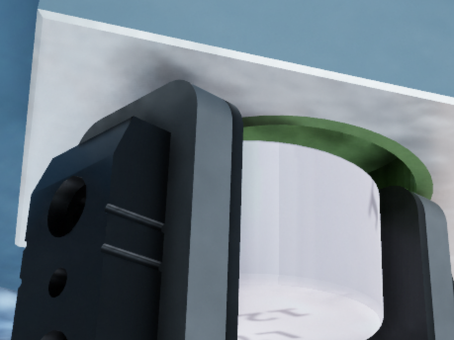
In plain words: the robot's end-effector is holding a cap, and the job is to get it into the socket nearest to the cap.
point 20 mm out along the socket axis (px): [283, 326]
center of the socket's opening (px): [291, 189]
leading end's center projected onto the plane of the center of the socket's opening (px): [257, 155]
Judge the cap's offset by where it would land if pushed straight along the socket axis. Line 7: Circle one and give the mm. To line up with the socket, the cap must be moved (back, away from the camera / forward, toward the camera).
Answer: Back, away from the camera, 8.9 mm
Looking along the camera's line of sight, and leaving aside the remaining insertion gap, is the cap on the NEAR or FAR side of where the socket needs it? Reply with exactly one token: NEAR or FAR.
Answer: NEAR
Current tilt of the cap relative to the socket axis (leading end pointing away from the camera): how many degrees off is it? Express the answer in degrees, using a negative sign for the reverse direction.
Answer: -3
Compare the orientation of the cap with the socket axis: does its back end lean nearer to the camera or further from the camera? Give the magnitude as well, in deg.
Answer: further, 3°
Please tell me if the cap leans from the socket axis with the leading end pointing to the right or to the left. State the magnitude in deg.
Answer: left, 3°
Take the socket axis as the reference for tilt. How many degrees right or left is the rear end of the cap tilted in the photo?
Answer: 3° right.
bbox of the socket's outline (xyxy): [166, 125, 416, 241]
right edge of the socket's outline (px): [415, 198]
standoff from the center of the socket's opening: 6.0 mm
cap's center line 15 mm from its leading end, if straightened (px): [244, 307]
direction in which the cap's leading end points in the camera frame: [0.00, -0.89, 0.46]
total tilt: 4°
